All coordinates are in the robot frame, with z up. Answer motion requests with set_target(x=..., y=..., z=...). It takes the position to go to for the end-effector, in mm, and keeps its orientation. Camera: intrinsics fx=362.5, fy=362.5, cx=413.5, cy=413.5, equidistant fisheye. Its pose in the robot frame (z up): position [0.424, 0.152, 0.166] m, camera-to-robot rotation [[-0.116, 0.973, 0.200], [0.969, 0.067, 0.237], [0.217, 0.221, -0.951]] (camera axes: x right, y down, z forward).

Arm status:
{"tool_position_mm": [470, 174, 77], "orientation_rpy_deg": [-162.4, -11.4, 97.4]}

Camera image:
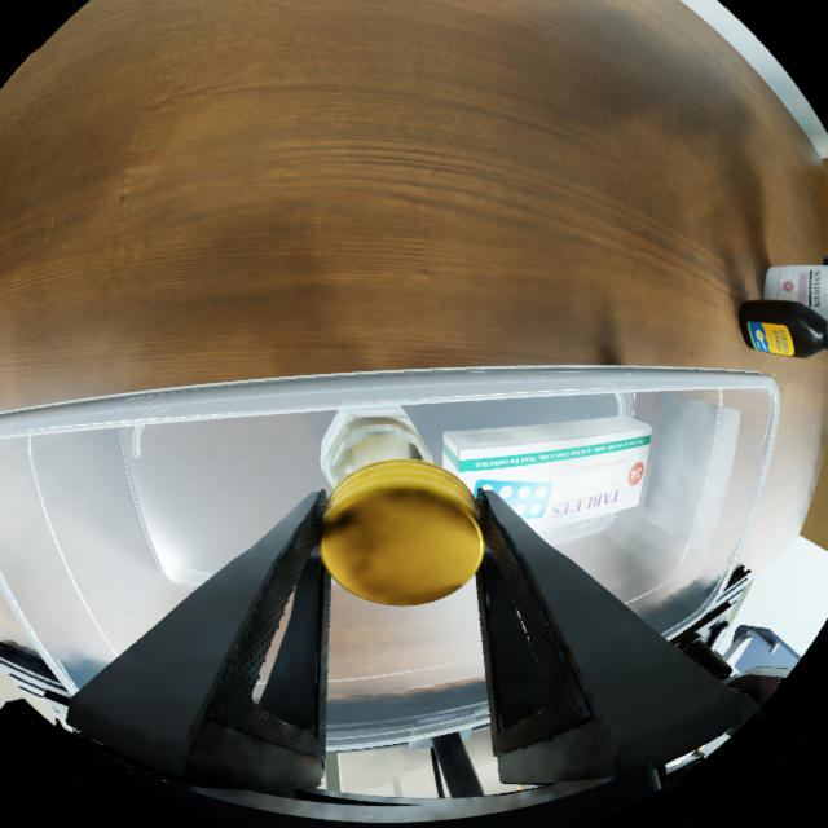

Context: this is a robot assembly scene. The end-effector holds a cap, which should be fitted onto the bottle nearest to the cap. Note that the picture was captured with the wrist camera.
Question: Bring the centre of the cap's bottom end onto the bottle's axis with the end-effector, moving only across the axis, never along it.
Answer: set_target(x=470, y=174, z=77)
